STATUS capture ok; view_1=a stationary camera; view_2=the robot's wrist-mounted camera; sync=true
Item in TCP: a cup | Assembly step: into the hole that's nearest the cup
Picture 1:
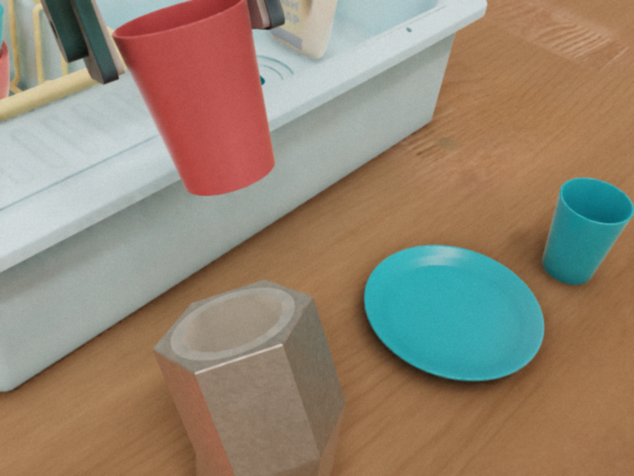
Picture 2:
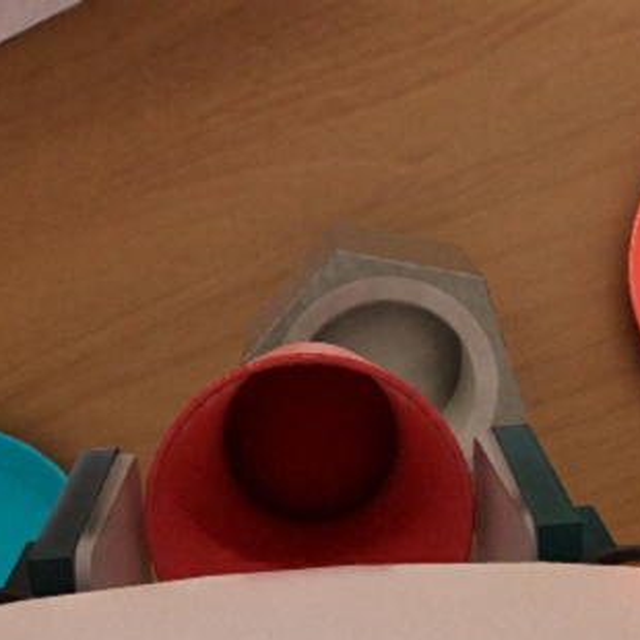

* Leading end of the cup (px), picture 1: [230, 173]
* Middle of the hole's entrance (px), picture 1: [232, 321]
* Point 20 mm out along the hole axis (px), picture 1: [215, 274]
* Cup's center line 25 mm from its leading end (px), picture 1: [207, 103]
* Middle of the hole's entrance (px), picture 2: [384, 389]
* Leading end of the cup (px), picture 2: [310, 435]
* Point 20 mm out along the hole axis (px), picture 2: [389, 415]
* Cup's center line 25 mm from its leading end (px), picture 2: [309, 468]
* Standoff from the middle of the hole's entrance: 54.2 mm
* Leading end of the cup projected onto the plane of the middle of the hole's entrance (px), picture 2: [311, 362]
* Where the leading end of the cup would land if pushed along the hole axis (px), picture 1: [275, 311]
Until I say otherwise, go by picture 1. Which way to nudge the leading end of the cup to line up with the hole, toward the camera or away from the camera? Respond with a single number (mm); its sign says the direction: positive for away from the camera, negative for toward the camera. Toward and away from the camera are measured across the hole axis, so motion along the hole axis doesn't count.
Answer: 3.9
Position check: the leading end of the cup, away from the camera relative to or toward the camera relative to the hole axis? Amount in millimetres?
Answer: 3.9 mm toward
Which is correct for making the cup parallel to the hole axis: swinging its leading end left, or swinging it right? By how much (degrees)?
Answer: 0 deg
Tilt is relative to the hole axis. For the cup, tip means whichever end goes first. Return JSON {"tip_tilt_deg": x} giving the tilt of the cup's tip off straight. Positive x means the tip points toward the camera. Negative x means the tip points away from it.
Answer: {"tip_tilt_deg": -5}
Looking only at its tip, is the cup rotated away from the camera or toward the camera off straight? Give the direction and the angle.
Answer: Away from the camera, 5°
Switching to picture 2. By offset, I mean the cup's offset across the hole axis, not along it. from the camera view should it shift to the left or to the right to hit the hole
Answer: to the right
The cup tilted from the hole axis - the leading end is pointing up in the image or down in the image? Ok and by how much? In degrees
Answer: 5 deg down
